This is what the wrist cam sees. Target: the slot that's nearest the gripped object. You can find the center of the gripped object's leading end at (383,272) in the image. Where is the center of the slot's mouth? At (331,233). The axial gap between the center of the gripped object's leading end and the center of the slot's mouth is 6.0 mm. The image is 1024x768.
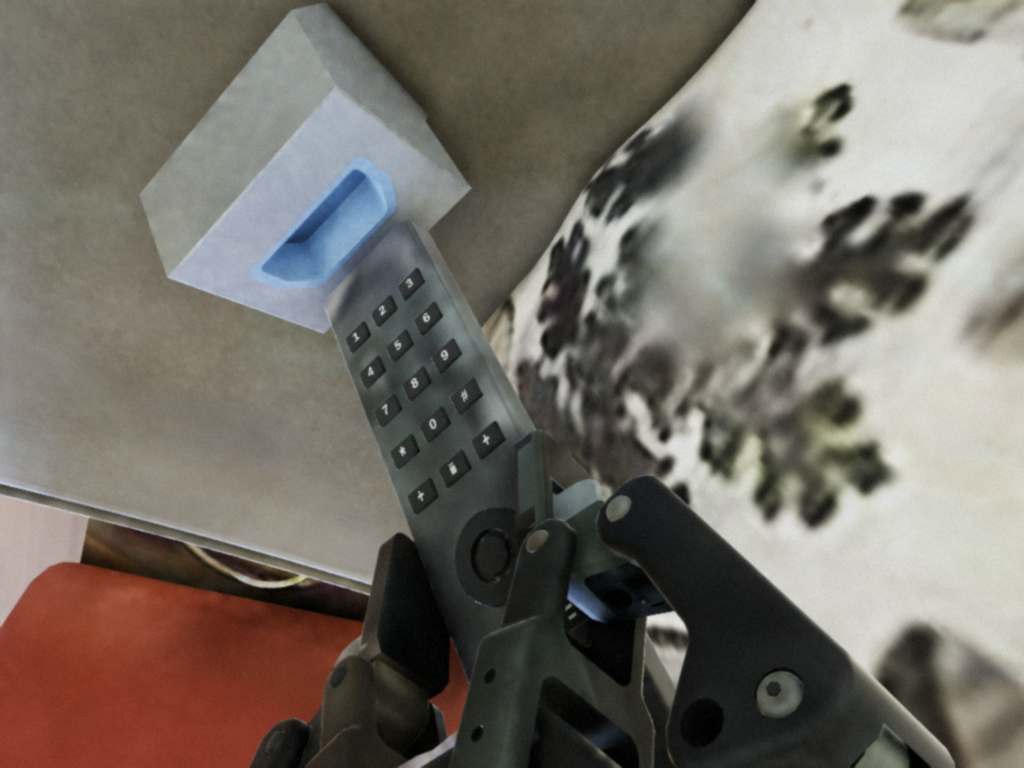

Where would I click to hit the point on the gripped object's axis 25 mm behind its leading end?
(407,322)
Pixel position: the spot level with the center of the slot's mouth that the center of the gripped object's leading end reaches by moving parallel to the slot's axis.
(376,260)
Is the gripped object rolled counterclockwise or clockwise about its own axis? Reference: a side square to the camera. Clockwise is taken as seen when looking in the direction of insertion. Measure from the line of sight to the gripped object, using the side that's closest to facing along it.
Counterclockwise
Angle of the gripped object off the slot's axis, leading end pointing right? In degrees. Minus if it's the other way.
2
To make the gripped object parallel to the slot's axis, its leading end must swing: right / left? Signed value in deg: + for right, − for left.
-2
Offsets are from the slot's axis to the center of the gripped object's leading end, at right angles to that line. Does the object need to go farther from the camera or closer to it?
Closer to the camera, by 21 mm.
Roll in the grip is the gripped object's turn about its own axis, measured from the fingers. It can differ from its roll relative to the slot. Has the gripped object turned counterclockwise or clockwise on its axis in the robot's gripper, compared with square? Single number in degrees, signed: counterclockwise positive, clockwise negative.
1
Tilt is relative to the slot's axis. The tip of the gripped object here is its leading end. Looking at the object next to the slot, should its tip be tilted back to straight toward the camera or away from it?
Its tip should be tilted back toward the camera.
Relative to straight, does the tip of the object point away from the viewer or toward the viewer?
away
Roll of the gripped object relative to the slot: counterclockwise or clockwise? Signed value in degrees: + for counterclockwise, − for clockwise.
1
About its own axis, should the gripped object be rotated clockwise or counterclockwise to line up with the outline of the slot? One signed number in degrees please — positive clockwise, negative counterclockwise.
1
